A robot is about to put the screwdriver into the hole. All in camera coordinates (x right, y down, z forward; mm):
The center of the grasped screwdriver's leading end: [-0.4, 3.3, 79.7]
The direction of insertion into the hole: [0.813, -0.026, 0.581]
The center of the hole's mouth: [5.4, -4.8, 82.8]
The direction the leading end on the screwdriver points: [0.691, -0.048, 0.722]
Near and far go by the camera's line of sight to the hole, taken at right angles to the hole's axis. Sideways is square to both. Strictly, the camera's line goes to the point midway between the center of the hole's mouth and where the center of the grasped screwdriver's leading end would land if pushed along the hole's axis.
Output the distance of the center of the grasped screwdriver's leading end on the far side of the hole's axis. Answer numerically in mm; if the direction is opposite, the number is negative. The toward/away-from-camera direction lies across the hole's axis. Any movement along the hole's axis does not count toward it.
1.0
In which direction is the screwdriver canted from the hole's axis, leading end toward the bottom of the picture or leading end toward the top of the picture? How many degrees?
Up, 1.3°
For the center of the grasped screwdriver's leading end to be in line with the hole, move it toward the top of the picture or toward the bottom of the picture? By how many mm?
Up, 7.9 mm
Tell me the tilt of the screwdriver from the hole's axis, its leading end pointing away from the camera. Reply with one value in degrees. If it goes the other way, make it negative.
10.7
